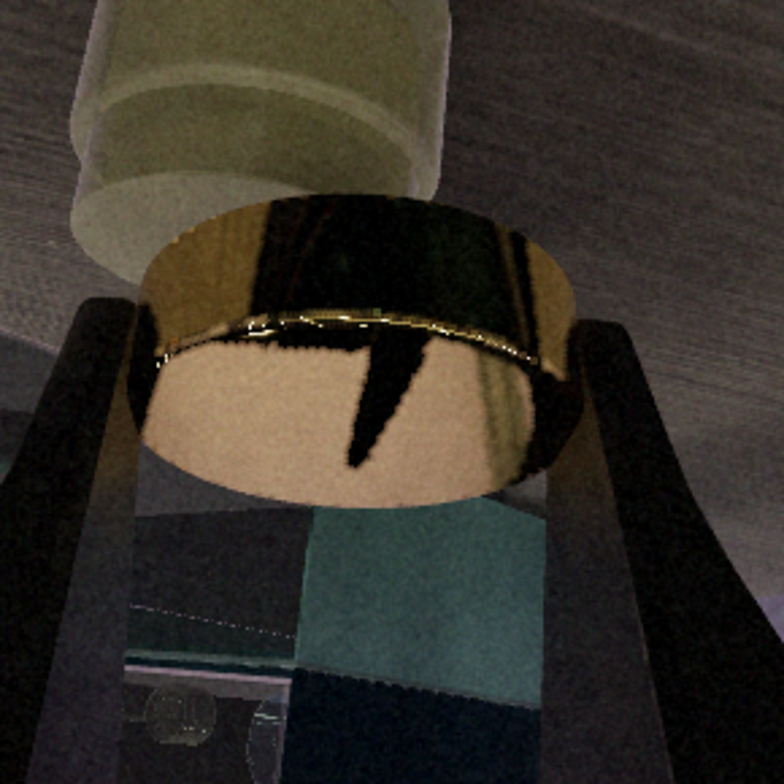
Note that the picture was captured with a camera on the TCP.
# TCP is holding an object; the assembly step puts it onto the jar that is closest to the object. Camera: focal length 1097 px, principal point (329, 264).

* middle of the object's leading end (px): (355, 318)
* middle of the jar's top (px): (240, 255)
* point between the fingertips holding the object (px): (351, 370)
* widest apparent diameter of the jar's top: 345 px
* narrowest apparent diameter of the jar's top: 133 px
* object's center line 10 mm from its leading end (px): (353, 389)
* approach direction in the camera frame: [0.11, -0.91, 0.39]
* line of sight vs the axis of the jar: 67°
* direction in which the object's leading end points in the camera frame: [0.04, -0.85, 0.53]
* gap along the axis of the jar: 11.2 mm
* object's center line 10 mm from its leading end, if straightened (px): (347, 393)
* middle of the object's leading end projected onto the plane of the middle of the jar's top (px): (364, 239)

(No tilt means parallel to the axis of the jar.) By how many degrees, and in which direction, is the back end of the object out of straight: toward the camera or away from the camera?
9°, toward the camera

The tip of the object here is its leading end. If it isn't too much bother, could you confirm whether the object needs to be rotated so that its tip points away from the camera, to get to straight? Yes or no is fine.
No

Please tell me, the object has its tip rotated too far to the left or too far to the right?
Too far to the left.

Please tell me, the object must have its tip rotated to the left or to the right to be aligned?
To the right.

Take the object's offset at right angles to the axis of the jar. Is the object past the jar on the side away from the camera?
No

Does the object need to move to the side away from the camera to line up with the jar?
Yes
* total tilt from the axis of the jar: 10°
